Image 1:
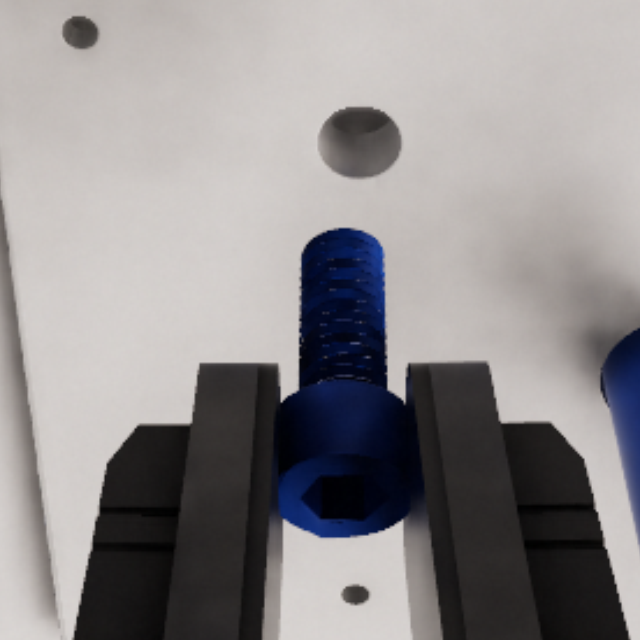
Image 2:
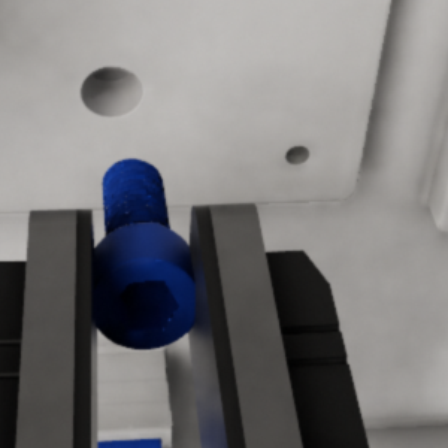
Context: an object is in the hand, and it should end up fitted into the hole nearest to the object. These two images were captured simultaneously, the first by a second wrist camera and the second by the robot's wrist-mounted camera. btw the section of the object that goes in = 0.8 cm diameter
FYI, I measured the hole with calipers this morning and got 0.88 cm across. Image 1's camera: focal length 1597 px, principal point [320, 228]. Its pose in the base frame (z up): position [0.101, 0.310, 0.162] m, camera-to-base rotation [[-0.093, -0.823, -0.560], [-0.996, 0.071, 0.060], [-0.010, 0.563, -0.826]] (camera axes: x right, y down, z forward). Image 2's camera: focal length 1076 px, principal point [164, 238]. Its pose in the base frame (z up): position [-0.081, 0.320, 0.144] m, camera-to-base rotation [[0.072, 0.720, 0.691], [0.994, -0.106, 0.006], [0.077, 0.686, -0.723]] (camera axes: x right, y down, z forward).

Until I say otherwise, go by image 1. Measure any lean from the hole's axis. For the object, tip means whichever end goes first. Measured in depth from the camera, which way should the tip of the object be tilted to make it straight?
Away from the camera
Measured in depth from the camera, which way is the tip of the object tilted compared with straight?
Toward the camera
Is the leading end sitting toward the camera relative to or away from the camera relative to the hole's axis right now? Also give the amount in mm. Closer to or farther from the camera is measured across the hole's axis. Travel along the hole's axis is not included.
0 mm
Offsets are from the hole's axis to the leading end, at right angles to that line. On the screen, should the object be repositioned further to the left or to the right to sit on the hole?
It should be repositioned further to the right.
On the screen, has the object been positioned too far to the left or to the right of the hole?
It has been positioned too far to the left.
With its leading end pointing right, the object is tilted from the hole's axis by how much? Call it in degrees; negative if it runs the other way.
0
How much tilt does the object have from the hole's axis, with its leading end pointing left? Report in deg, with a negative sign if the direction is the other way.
0
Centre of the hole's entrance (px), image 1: [359, 143]
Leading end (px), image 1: [342, 254]
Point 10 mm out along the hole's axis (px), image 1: [360, 194]
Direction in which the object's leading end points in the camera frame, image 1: [0.01, -0.72, 0.70]
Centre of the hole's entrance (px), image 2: [112, 92]
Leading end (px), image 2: [132, 183]
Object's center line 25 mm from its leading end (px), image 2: [144, 290]
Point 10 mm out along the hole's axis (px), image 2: [115, 134]
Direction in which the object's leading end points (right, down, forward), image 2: [-0.08, -0.53, 0.85]
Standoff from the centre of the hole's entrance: 21 mm
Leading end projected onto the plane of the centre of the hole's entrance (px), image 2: [124, 92]
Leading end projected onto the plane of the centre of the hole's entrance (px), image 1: [341, 143]
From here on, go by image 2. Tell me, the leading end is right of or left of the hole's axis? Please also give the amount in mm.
Right, 2 mm
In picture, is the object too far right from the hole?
Yes
